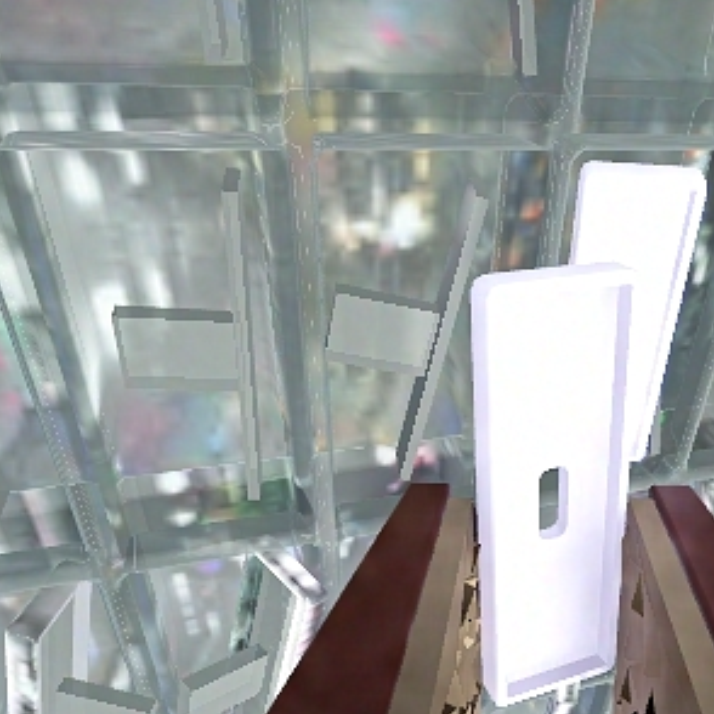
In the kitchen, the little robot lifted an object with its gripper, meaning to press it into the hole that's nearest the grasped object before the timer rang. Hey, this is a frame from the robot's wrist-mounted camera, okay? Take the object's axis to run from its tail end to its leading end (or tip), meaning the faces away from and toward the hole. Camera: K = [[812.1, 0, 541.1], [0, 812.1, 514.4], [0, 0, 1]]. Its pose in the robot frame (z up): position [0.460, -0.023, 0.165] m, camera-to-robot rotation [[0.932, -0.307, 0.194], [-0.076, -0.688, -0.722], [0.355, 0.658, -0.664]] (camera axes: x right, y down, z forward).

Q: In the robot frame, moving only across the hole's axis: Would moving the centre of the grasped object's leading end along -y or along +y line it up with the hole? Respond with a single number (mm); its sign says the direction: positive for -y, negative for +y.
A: +1.7

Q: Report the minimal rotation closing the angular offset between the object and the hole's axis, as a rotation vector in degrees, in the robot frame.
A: [12, -8, 0]

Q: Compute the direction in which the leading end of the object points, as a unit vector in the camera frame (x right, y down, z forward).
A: [-0.45, -0.45, 0.77]

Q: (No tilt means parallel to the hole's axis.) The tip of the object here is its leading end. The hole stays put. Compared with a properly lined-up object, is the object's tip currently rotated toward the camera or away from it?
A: The tip is rotated 10° away from the camera.

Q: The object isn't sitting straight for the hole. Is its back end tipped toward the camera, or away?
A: Toward

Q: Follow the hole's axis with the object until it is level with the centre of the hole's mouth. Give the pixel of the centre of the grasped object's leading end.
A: (457, 339)

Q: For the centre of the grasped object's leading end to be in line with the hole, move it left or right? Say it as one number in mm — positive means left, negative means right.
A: +3.3

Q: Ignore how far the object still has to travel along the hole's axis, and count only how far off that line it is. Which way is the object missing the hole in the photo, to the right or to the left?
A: It's missing it to the right.

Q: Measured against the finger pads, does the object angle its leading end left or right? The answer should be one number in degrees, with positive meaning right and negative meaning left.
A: -26

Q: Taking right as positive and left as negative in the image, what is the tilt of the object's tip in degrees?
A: -10°

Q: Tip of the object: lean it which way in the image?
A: Right

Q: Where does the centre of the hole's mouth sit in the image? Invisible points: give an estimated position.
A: (432, 362)

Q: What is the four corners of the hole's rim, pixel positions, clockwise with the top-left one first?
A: (311, 150), (557, 150), (511, 499), (334, 527)

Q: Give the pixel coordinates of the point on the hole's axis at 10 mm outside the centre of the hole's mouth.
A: (461, 419)

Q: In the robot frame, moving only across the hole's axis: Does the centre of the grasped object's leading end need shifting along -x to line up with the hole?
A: yes

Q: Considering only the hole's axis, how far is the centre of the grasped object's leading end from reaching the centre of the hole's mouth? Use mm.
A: 24.1 mm

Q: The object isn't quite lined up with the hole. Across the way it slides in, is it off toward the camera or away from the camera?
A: toward

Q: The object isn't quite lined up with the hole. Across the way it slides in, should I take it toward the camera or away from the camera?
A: away

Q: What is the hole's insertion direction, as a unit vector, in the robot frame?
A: [0.00, 0.00, -1.00]

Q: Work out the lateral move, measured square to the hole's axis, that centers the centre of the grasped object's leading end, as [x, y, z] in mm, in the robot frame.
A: [-3.0, -1.7, 0.0]

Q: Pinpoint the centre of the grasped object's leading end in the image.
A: (544, 495)

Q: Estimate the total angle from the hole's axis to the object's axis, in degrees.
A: 15
